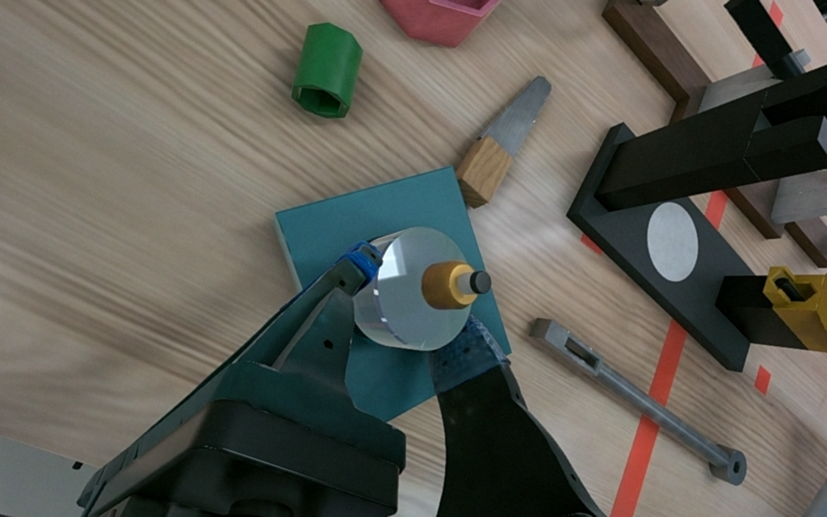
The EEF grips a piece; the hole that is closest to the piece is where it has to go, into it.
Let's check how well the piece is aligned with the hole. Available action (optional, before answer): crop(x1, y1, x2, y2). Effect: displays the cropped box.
crop(280, 190, 520, 430)
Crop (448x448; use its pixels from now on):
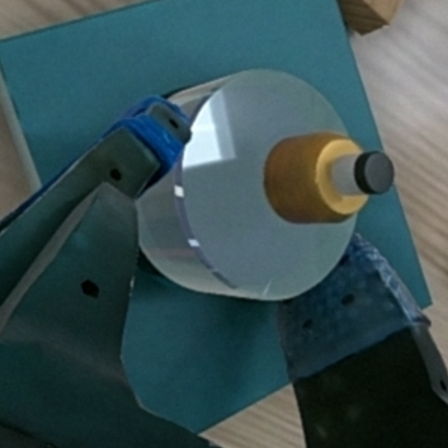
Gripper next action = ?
Tilt the piece's tail end 5 deg toward the bottom of the picture and 12 deg to the near side, pivoting on its leading end. Then slide it straight in.
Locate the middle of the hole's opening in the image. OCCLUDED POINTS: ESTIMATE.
(206, 186)
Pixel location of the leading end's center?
(215, 187)
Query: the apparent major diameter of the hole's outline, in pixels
205
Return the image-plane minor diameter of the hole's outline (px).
192
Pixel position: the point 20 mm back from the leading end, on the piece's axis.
(272, 182)
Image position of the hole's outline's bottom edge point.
(200, 290)
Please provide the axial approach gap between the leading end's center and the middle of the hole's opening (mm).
5
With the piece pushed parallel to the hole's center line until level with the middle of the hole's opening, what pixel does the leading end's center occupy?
(207, 187)
